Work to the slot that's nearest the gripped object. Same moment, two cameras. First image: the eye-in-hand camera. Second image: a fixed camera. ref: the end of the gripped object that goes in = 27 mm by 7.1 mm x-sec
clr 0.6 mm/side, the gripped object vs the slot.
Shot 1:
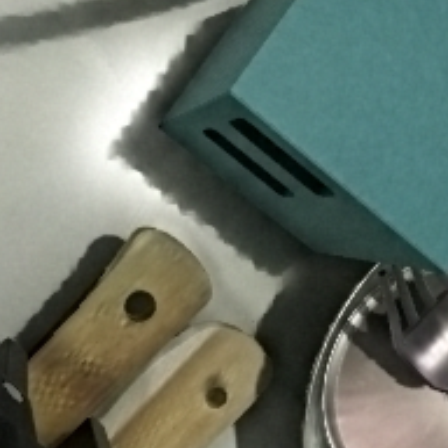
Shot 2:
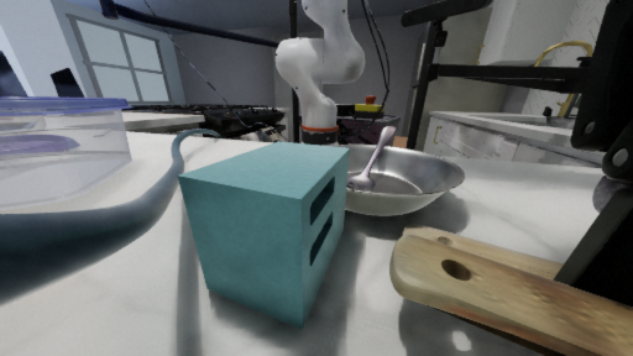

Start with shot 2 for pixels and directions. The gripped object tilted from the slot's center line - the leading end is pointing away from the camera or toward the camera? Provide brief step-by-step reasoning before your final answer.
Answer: If it were straight, the gripped object would be seen about 95° from end-on
It's seen about 91° from end-on
Its rear end leans 95 - 91 = 4° toward the camera, so its leading end points away from the camera
Answer: Away
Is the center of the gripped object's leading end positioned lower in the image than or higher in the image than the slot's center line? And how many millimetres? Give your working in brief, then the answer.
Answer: Leading end at (391, 255), slot at (323, 234)
Gap along the axis ≈ 26.0 mm
Pushed straight in, it lands at (323, 238)
Its miss has a component of 2.9 px down in the image
Scale that way ≈ 2.58 px/mm
Offset = 2.9 / 2.58 = 1.1 mm
Answer: Lower, 1.1 mm
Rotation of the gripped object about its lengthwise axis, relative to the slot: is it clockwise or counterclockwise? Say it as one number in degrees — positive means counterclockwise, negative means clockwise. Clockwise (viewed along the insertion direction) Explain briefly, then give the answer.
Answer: Across its leading end, its midline runs from (389, 261) to (393, 247)
Matched to the slot, that would run from (389, 261) to (393, 247)
So it's rolled about 0°
Answer: 0
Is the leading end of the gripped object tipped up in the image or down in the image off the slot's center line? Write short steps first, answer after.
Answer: Leading end at (391, 255)
50 mm back along its center line: (591, 331)
If it were straight, that would be at (577, 302)
The difference has a component of 26.4 px down in the image
At about 4.17 px/mm, that's 26.4 / 4.17 = 6.3 mm
Its rear end leans asin(6.3 / 50) = 7° that way, so its leading end points up in the image
Answer: Up
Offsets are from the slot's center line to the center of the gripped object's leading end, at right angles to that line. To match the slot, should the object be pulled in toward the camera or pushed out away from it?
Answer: Pulled in
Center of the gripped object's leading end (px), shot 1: (188, 249)
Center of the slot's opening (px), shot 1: (248, 163)
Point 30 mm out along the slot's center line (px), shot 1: (178, 260)
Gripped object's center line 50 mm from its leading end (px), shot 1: (55, 384)
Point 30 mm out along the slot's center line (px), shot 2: (404, 255)
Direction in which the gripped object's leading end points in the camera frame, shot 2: [-0.88, -0.23, 0.41]
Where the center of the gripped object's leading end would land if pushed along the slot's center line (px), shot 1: (248, 167)
